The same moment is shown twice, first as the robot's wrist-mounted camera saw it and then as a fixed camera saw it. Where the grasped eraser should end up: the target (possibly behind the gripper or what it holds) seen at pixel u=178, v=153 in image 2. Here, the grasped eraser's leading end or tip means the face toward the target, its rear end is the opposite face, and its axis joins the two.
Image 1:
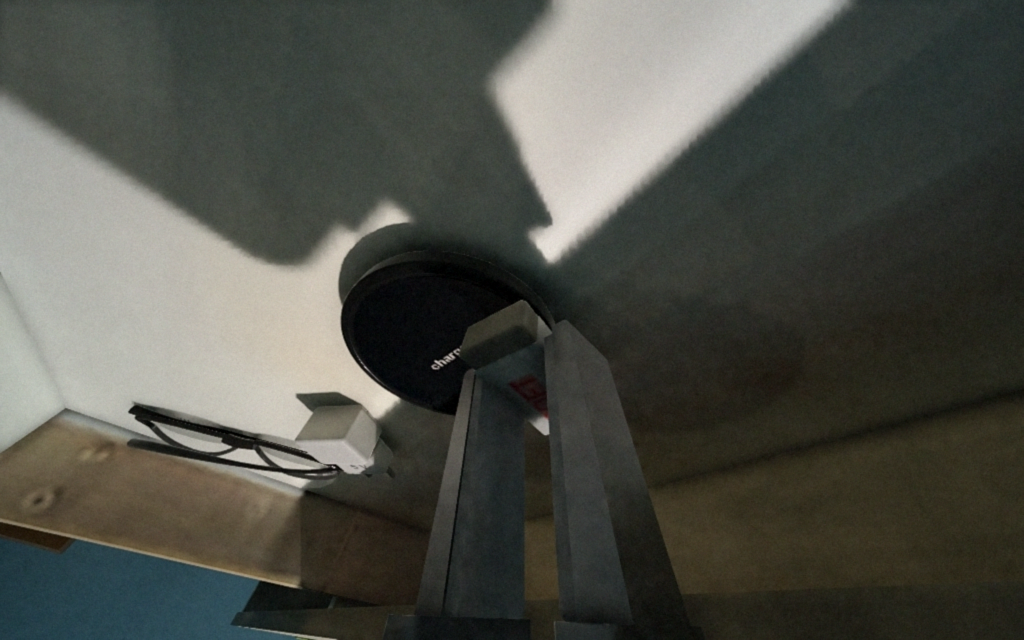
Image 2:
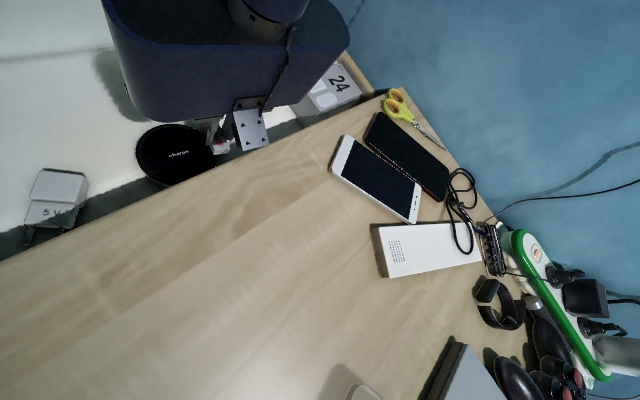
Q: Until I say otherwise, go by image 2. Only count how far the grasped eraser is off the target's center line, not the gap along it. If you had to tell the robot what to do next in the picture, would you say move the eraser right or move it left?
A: I'd say move it left.
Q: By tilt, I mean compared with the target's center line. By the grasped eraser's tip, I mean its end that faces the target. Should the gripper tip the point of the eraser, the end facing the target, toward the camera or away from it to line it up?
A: Away from it
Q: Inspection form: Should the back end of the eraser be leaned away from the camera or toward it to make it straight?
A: The back end should be leaned 3° toward the camera.
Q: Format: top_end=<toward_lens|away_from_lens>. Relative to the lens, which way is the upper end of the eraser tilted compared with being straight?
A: top_end=away_from_lens
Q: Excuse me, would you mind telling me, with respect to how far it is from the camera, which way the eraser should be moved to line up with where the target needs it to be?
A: Nearer the camera
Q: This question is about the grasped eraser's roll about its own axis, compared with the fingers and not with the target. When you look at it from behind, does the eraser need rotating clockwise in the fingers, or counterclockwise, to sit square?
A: counterclockwise
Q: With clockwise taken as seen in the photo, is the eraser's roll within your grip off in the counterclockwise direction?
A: No
